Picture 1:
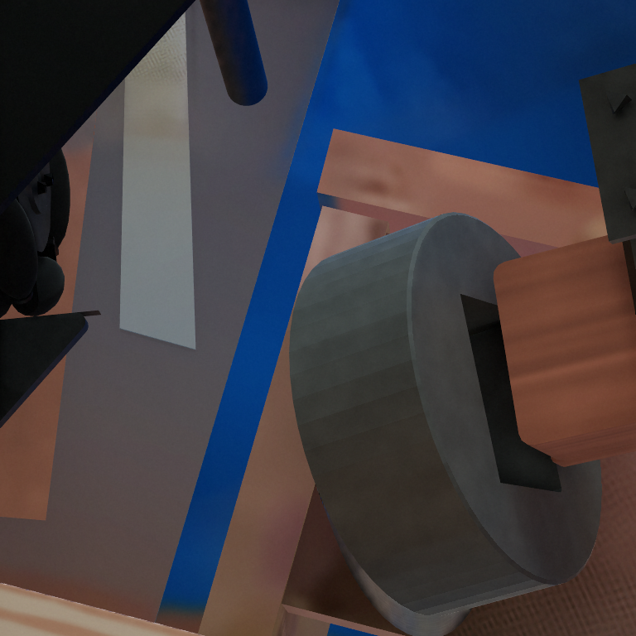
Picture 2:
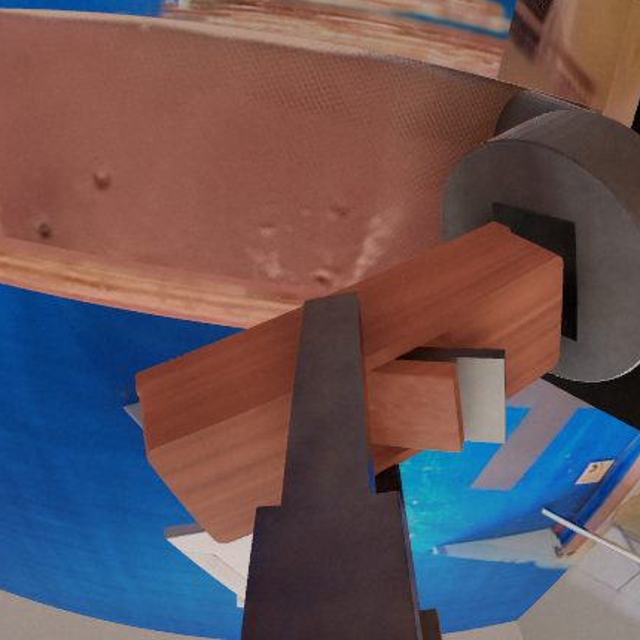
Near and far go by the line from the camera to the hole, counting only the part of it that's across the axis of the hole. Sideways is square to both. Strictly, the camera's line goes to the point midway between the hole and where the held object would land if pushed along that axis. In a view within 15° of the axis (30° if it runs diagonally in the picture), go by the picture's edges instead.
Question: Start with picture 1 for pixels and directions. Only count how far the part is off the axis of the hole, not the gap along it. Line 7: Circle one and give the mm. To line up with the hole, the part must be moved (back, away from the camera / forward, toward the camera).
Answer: Forward, toward the camera, 0.8 mm
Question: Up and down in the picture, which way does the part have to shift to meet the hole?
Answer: Down
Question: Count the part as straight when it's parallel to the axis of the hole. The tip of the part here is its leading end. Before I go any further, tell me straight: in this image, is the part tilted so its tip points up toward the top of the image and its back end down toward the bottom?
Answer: Yes
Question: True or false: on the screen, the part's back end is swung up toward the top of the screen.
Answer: False
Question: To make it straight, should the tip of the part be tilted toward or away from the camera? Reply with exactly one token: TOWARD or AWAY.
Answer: AWAY
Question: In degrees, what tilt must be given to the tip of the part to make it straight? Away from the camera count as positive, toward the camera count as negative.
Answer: +8°
